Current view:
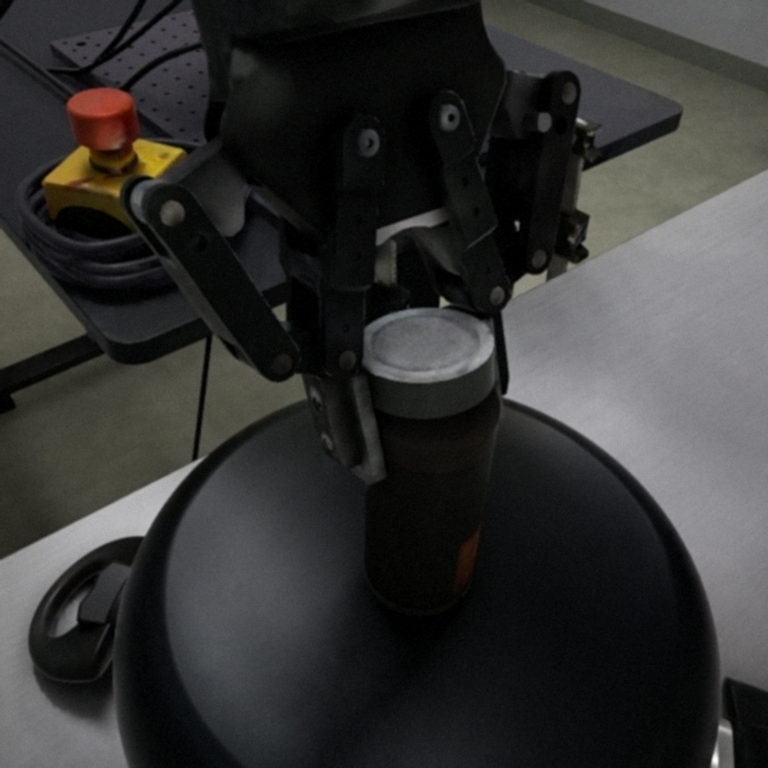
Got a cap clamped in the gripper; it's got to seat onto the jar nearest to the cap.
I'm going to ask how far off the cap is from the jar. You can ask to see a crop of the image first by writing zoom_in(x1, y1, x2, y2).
zoom_in(280, 260, 530, 510)
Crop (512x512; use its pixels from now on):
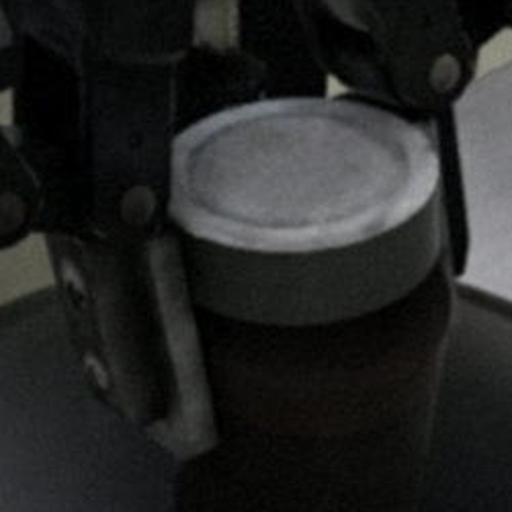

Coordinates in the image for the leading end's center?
[299, 242]

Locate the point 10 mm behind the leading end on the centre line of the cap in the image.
[295, 184]

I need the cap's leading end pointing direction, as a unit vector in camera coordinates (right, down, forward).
[0.07, 0.83, 0.56]

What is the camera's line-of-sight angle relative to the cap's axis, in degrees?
56

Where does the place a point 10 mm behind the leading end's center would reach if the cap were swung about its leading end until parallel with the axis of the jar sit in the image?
[303, 190]

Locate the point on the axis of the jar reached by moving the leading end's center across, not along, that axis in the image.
[317, 258]

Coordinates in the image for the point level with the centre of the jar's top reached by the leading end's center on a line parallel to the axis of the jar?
[296, 275]

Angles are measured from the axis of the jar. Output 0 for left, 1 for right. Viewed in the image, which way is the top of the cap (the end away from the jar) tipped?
0

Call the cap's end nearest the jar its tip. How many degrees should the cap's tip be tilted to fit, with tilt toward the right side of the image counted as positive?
-7°

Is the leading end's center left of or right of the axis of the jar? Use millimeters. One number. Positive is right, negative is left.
-3

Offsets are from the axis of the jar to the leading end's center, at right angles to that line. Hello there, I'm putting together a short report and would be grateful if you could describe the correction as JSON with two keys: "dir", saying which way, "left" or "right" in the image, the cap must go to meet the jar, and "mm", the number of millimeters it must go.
{"dir": "right", "mm": 3}

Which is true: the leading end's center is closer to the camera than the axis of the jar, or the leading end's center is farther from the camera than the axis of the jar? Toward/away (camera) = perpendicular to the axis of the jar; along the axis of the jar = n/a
farther

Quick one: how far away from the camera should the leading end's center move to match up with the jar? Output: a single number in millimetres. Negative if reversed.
-3

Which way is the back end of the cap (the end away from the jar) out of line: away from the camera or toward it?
Away from the camera

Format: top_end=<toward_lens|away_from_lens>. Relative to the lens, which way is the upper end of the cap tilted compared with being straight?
top_end=away_from_lens

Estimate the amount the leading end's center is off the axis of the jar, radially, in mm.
4
